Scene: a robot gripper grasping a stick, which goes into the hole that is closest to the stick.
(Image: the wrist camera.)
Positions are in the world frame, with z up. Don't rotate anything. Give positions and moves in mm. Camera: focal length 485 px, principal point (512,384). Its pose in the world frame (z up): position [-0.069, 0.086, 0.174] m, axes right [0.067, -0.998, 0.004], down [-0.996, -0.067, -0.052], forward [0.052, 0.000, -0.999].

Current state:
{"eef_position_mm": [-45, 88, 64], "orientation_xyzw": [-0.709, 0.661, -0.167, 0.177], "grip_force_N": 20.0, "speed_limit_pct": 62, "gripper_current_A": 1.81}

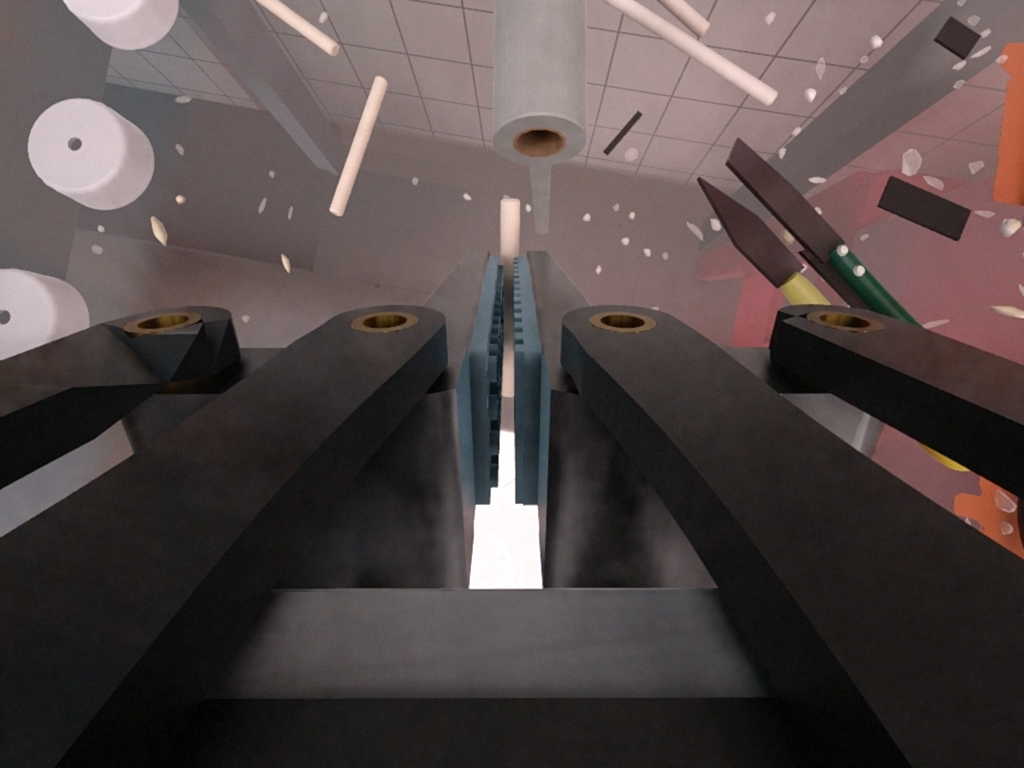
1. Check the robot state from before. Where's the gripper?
[-45, 88, 64]
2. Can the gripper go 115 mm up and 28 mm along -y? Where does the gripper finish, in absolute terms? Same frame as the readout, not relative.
[-45, 60, 179]
